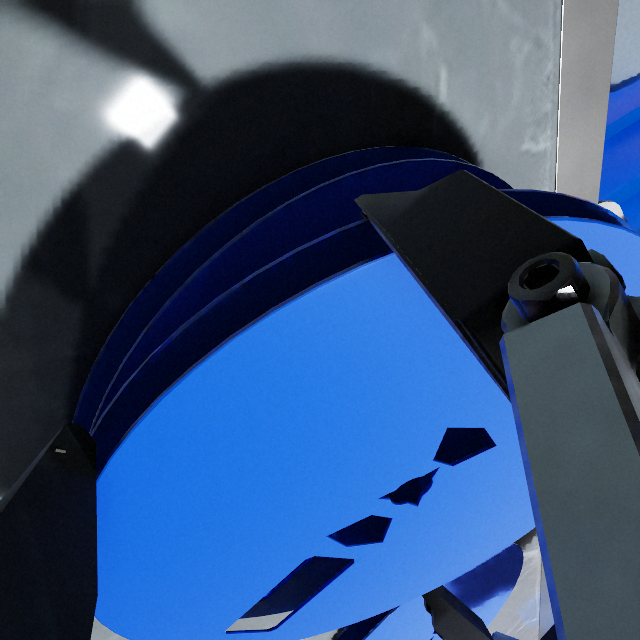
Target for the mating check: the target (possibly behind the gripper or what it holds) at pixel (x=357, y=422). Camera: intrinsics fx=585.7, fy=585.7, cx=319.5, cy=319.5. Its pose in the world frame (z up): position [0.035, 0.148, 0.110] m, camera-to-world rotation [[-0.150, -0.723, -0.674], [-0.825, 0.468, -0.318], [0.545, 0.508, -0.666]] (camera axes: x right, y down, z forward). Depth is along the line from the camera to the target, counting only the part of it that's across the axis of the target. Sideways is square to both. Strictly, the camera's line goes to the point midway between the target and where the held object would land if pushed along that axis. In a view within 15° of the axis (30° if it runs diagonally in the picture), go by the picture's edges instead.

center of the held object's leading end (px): [393, 457]
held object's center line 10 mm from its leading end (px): [409, 485]
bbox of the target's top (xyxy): [76, 158, 546, 618]
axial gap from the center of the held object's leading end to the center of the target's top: 22.9 mm
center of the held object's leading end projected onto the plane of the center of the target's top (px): [348, 410]
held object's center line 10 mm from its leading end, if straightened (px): [415, 481]
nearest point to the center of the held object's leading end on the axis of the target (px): [401, 468]
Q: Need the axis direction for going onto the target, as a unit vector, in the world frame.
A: [0.00, 0.00, -1.00]
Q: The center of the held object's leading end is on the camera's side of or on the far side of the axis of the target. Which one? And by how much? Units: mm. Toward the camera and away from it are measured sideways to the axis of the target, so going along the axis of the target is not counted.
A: 8.4 mm to the camera's side
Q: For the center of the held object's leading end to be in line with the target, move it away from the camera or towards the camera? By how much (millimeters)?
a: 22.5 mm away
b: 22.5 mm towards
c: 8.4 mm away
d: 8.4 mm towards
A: c
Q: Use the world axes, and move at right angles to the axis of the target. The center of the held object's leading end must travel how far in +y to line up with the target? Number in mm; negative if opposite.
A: -2.3
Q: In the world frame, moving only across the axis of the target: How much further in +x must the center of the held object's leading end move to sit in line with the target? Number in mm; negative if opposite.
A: -8.1
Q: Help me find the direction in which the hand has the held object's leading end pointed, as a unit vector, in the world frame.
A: [0.06, -0.22, -0.97]
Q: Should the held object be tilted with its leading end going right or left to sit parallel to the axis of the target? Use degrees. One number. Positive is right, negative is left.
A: -13
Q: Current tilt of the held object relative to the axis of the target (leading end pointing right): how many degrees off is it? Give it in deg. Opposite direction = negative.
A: 13
